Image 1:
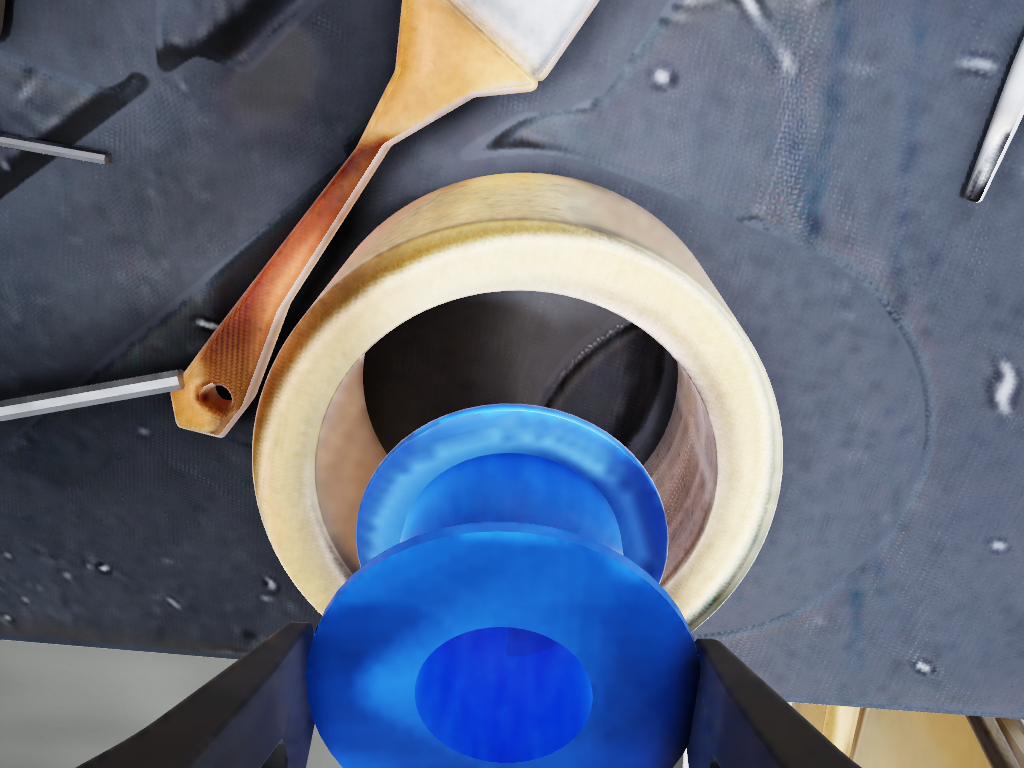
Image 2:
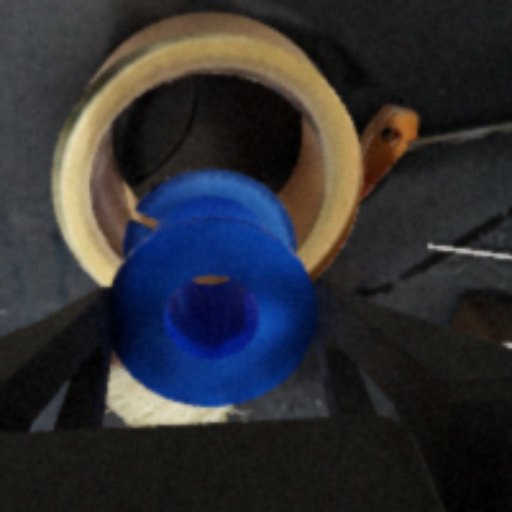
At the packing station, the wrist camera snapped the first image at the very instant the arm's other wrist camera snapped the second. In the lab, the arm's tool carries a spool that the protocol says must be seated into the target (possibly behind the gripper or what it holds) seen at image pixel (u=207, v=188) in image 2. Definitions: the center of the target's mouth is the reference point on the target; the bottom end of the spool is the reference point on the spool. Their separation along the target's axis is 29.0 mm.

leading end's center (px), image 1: (511, 541)
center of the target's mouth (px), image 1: (516, 486)
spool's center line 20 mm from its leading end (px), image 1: (508, 623)
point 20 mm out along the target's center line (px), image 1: (514, 542)
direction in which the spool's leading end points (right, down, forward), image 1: [0.03, -0.41, 0.91]
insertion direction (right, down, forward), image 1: [0.02, -0.39, 0.92]
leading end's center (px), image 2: (210, 249)
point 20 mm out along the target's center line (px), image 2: (208, 215)
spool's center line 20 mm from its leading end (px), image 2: (210, 286)
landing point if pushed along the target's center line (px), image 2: (209, 205)
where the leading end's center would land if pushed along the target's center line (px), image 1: (515, 458)

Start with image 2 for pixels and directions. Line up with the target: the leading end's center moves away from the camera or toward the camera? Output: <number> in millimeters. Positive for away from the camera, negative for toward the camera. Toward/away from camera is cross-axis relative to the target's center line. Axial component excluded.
-6.2

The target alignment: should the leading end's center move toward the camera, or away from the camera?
toward

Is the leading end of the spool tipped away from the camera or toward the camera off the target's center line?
away

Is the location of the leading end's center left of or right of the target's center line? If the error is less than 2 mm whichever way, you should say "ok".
ok
